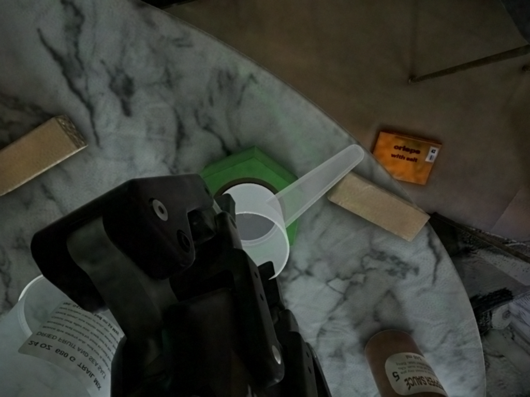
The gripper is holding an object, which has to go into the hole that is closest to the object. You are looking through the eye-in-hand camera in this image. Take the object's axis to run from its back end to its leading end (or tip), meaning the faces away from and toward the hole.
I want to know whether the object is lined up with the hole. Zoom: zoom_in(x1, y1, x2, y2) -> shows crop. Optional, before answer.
zoom_in(180, 150, 320, 290)
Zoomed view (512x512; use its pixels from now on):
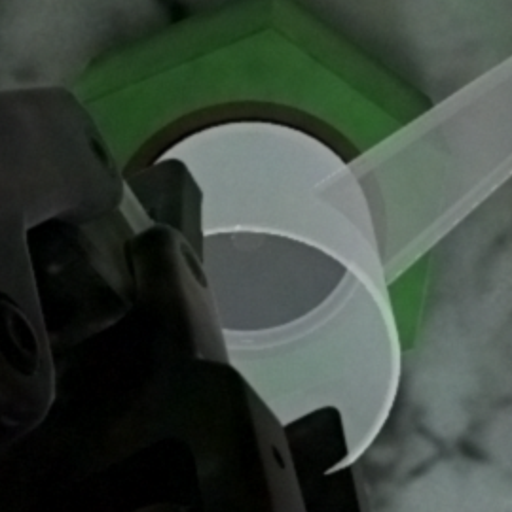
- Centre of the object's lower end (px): (248, 234)
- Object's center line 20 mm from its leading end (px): (245, 284)
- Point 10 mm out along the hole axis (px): (243, 259)
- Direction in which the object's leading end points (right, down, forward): [-0.03, -0.37, 0.93]
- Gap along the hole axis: 3.3 mm
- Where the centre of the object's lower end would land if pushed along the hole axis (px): (248, 227)
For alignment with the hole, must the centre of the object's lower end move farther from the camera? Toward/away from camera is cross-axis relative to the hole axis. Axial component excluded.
Yes
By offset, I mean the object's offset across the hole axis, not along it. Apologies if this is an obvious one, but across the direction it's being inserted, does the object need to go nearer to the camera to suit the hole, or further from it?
further
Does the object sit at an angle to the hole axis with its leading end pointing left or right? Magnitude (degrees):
0.6° left
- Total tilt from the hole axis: 0.6°
